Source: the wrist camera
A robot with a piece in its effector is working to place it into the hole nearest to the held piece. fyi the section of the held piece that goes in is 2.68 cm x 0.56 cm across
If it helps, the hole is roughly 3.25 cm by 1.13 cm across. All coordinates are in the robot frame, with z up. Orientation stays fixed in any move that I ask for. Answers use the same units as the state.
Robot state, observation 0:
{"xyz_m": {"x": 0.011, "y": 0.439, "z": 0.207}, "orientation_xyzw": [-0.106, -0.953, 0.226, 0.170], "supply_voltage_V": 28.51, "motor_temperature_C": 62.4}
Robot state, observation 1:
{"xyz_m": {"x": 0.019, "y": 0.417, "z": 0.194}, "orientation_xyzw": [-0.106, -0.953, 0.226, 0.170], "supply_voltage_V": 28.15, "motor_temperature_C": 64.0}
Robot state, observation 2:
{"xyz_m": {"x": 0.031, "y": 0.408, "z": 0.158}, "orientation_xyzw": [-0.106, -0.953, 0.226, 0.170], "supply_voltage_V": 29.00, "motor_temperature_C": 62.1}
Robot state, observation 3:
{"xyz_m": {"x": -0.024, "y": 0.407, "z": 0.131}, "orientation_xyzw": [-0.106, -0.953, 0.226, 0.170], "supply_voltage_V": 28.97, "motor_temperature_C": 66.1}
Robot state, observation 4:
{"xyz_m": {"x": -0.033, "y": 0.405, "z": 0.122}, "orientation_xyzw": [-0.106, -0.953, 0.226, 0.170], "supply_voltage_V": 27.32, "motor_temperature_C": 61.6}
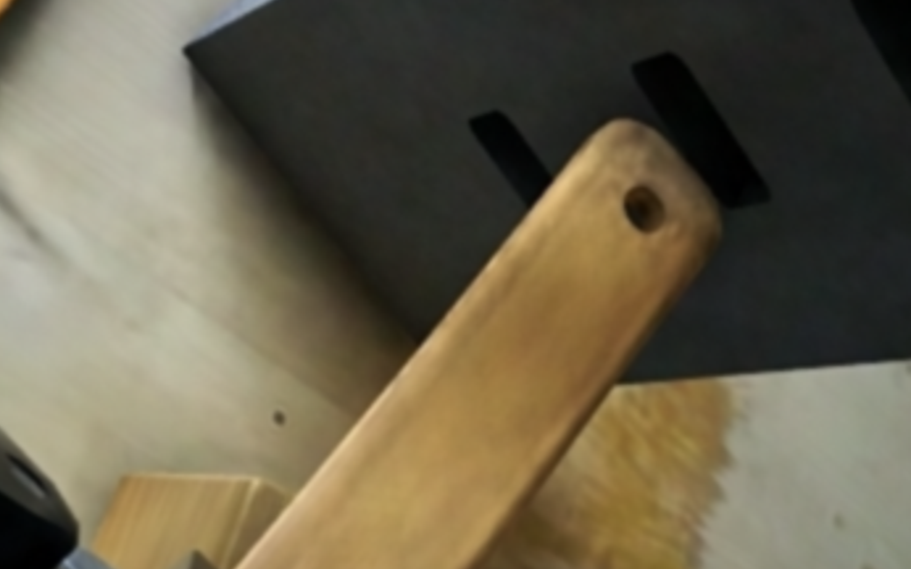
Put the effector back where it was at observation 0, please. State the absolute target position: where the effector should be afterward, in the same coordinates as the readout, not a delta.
{"x": 0.011, "y": 0.439, "z": 0.207}
